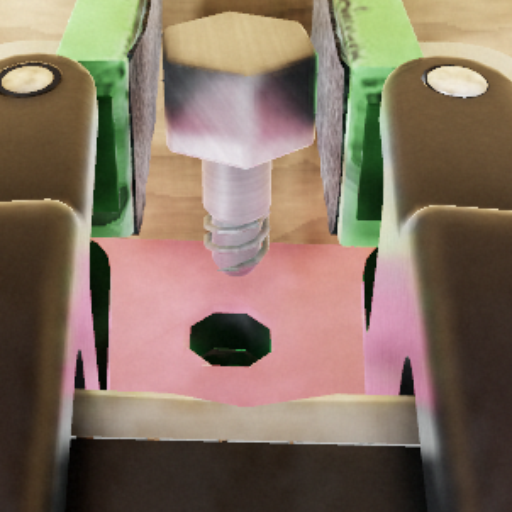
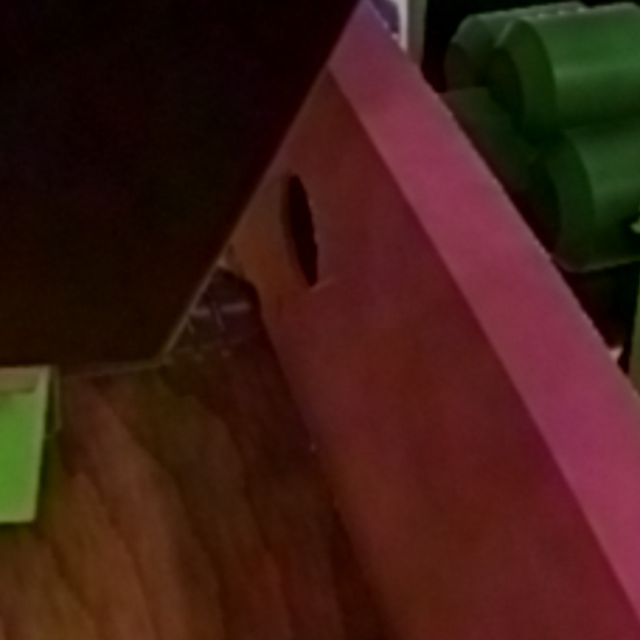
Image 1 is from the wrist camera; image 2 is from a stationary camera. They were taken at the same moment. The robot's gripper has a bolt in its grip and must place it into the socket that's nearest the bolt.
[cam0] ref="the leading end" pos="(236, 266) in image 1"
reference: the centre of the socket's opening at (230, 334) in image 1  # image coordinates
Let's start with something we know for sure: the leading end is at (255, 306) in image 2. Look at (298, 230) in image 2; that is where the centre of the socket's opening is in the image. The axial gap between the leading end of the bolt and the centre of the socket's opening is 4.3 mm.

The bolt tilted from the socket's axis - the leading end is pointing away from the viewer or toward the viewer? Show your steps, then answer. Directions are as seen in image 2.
Leading end at (255, 306)
10 mm back along its center line: (165, 318)
If it were straight, that would be at (164, 321)
The difference has a component of 0.7 px toward the viewer
At about 1.28 px/mm, that's 0.7 / 1.28 = 0.5 mm
Its tail end leans asin(0.5 / 10) = 3° that way, so its leading end points away from the viewer
Final answer: away

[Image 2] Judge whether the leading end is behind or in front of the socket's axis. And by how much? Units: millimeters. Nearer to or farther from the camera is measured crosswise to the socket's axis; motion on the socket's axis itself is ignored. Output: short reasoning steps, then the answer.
Image 2: leading end at (255, 306), socket at (298, 230)
Image 1: leading end at (236, 266), socket at (230, 334)
Let g be the gap along the axis, d the offset away from image 2's camera, and s the offset downward in image 2
s ≈ 7.0 mm
In image 2 it looks 5.8 mm out along the axis: 0.97 g + 0.24 d - 0.01 s = 5.8
In image 1 it looks 0.7 mm across the axis (right is positive): 0.75 d - 0.66 s = 0.7
Solving: g = 4.3 mm, d = 7.1 mm
Final answer: behind, 7.1 mm

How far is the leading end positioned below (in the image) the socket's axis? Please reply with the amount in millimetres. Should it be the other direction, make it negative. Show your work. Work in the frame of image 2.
Leading end at (255, 306), socket at (298, 230)
Gap along the axis ≈ 4.3 mm
Pushed straight in, it lands at (294, 299)
Its miss has a component of 66.9 px toward the bottom of the picture
Scale that way ≈ 9.54 px/mm
Offset = 66.9 / 9.54 = 7.0 mm
Final answer: 7.0
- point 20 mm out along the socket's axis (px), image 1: (233, 207)
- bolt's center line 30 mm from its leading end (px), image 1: (237, 85)
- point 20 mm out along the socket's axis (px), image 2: (107, 262)
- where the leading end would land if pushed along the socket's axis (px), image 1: (235, 291)

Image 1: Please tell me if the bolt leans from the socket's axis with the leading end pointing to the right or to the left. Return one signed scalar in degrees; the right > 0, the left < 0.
1
